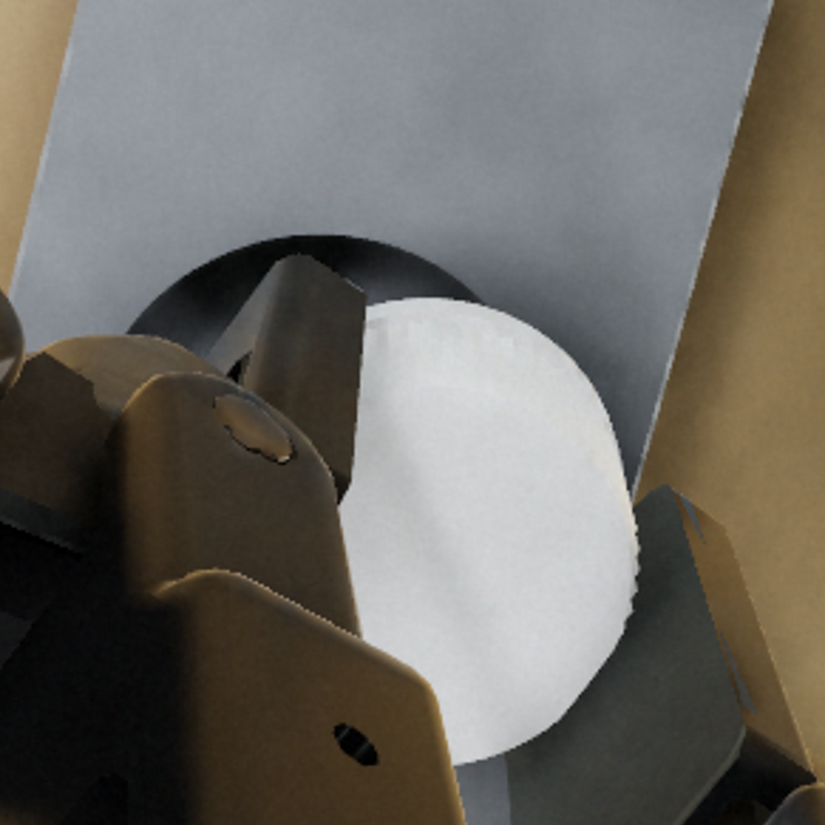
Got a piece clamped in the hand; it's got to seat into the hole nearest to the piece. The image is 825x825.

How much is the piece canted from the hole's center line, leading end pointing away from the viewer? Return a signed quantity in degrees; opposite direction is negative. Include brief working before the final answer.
Leading end at (424, 485)
10 mm back along its center line: (427, 539)
If it were straight, that would be at (434, 534)
The difference has a component of 4.5 px away from the viewer
At about 12.79 px/mm, that's 4.5 / 12.79 = 0.4 mm
Its tail end leans asin(0.4 / 10) = 2° that way, so its leading end points toward the viewer
So: -2
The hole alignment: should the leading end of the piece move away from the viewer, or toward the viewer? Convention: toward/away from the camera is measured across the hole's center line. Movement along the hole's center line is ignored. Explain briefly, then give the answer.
Leading end at (424, 485), hole at (316, 457)
Gap along the axis ≈ 1.8 mm
Pushed straight in, it lands at (423, 477)
Its miss has a component of 34.2 px away from the viewer
Scale that way ≈ 11.92 px/mm
Offset = 34.2 / 11.92 = 2.9 mm
So: Toward
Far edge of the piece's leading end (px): (444, 665)
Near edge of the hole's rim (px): (291, 235)
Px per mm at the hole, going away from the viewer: 12.0
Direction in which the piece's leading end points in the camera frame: [-0.06, -0.18, 0.98]
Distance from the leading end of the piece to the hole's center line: 8.8 mm
